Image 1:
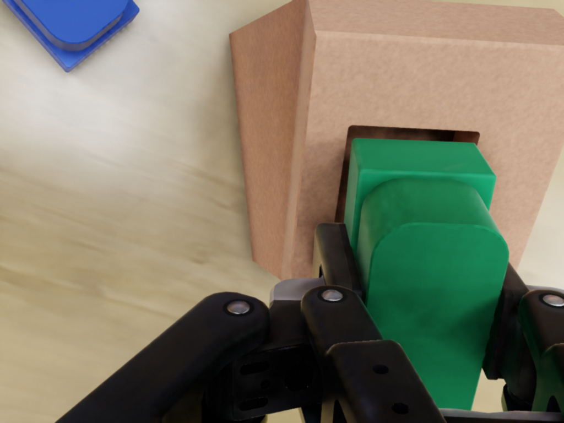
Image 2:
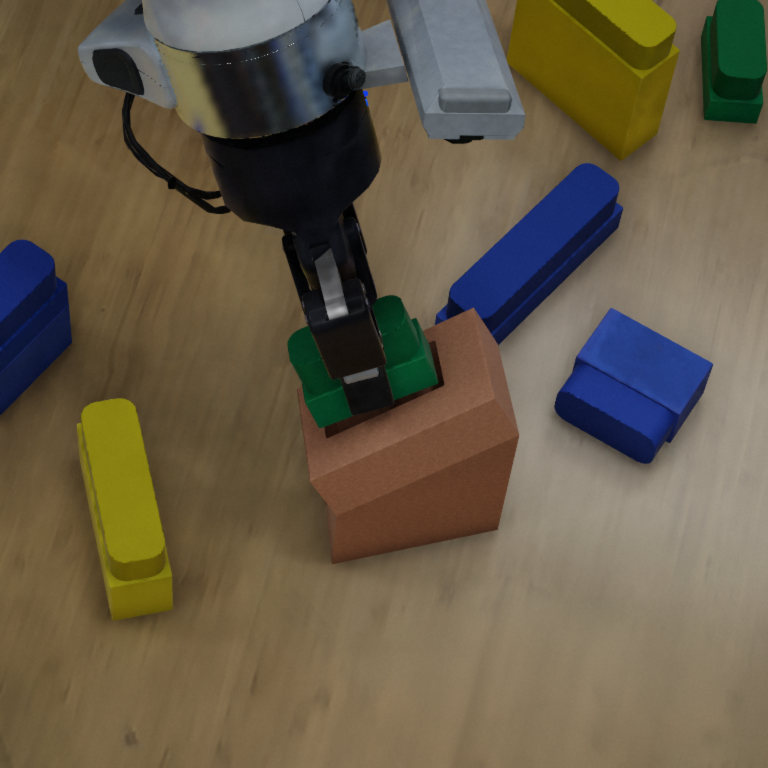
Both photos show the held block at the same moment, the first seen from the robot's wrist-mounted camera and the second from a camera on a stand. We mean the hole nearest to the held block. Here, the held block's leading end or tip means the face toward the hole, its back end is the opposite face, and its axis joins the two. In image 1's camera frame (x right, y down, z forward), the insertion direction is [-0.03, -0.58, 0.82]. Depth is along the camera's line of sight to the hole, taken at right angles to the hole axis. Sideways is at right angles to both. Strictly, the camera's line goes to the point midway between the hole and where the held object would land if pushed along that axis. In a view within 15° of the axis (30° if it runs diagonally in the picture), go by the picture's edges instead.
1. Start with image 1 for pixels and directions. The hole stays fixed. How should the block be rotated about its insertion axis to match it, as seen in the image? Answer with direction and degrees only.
clockwise 2 degrees
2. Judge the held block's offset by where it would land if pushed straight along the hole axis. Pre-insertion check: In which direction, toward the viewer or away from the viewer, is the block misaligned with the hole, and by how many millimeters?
Away from the viewer, 2 mm
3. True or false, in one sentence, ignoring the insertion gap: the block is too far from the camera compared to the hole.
True, it is too far from the camera.
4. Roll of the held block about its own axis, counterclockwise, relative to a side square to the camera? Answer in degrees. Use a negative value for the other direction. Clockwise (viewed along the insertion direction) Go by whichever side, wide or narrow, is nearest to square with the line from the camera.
-20
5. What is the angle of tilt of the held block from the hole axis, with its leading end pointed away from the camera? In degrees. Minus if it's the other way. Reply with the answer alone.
7
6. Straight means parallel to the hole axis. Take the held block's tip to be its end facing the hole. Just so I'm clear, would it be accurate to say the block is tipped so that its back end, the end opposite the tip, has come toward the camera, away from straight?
Yes
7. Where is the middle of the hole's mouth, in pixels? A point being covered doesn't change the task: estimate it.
(392, 232)
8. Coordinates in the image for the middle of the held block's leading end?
(398, 246)
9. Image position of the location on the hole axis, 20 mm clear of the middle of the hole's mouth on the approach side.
(406, 281)
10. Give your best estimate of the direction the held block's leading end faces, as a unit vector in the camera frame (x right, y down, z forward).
[0.01, -0.48, 0.88]
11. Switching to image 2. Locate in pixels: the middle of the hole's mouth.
(380, 389)
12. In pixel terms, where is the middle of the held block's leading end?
(374, 386)
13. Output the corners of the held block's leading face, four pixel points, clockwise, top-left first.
(311, 388), (429, 343), (438, 383), (319, 429)
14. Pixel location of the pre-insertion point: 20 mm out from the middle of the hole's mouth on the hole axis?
(362, 363)
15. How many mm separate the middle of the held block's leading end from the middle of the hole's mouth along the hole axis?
4 mm
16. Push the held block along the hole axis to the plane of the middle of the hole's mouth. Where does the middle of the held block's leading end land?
(378, 391)
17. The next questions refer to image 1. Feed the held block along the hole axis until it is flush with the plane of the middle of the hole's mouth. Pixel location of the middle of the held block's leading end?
(395, 237)
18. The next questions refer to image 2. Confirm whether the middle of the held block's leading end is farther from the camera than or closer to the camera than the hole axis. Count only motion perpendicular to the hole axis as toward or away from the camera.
Closer
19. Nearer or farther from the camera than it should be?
nearer
